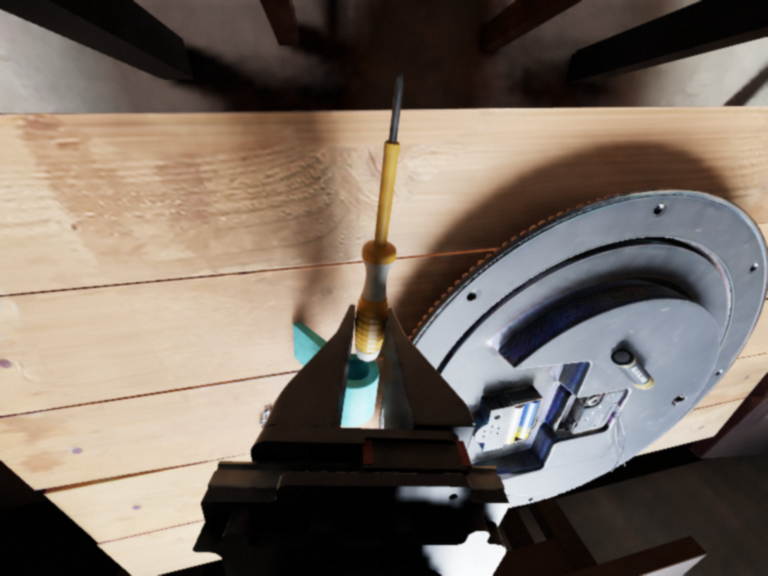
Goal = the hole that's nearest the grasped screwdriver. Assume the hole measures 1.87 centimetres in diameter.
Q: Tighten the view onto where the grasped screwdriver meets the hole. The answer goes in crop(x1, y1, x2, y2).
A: crop(290, 250, 480, 440)
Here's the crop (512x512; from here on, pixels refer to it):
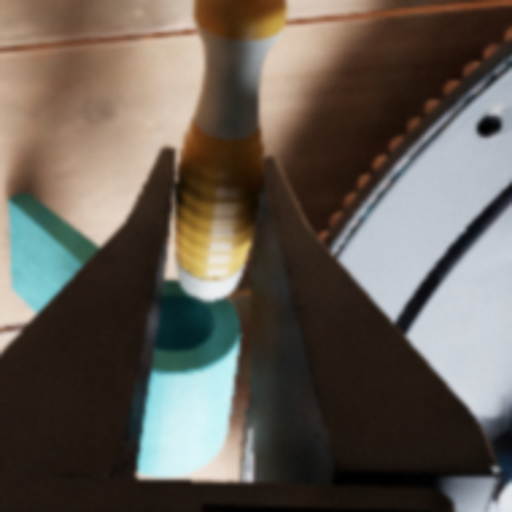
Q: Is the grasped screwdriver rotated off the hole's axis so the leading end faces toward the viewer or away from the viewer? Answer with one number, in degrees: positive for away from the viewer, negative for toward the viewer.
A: 10
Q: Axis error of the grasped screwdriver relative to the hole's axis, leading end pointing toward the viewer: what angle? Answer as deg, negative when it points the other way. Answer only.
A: -10
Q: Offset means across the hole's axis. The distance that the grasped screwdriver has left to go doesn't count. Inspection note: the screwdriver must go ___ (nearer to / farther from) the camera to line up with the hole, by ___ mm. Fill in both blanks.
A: Nearer to, 4.1 mm
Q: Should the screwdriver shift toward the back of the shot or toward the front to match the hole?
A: Toward the front
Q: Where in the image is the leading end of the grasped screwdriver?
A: [207, 282]
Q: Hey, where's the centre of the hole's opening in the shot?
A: [174, 321]
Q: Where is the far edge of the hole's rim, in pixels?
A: [177, 294]
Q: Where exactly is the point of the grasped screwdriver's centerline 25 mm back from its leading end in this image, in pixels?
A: [216, 204]
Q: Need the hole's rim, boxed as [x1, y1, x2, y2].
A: [134, 295, 214, 351]
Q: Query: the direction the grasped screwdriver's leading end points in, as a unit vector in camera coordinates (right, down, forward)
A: [-0.12, 0.81, 0.58]
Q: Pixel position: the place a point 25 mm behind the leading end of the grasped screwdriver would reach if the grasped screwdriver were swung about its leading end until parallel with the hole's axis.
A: [216, 191]
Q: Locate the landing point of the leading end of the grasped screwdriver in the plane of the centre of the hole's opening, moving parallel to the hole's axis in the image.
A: [204, 312]
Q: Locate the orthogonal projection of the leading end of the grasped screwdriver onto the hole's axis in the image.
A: [177, 291]
